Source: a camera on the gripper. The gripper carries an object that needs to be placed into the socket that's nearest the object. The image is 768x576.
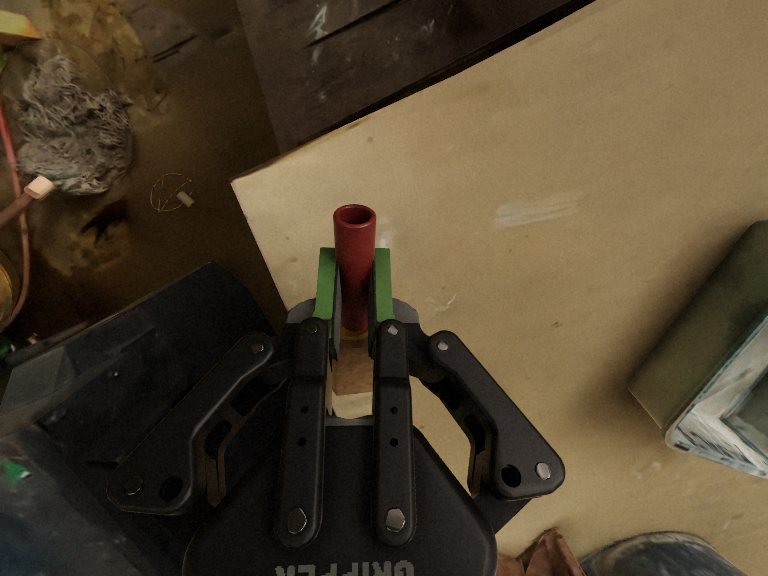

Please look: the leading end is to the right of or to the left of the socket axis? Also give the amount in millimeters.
1.6 mm right

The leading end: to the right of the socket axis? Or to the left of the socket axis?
right

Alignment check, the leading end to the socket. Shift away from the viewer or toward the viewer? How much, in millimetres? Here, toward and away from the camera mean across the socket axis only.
0.2 mm away

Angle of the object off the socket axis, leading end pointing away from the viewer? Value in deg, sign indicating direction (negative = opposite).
3.9

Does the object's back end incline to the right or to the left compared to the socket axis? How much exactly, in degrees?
0.5° left
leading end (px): (355, 319)
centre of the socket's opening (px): (352, 321)
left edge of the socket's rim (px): (332, 321)
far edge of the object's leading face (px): (355, 307)
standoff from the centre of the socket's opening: 2.0 mm
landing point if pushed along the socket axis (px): (355, 321)
